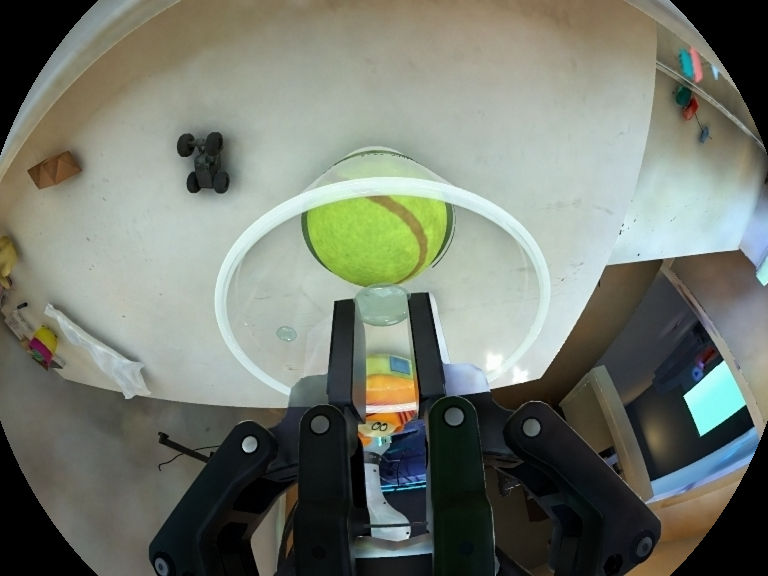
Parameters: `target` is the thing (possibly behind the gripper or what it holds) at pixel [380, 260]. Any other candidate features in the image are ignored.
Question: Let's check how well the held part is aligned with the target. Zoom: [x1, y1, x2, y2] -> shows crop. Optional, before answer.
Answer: [320, 210, 440, 330]
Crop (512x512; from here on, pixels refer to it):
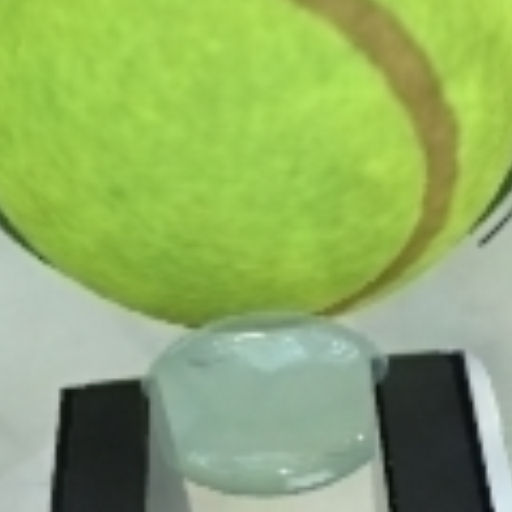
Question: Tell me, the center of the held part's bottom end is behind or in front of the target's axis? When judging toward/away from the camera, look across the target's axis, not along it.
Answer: behind
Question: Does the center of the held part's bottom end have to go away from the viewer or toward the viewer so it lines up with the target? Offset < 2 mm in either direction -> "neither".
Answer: toward
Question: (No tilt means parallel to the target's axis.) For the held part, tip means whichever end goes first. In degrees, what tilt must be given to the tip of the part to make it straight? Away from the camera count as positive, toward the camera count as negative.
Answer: +8°
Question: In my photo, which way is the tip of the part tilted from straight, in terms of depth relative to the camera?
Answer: Toward the camera
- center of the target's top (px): (257, 216)
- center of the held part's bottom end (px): (267, 378)
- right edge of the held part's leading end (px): (391, 370)
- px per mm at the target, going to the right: 11.3
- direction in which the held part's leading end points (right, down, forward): [-0.05, -0.78, 0.62]
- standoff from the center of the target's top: 16.4 mm
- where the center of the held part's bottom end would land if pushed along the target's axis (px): (257, 249)
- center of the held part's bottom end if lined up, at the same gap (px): (266, 344)
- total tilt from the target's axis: 8°
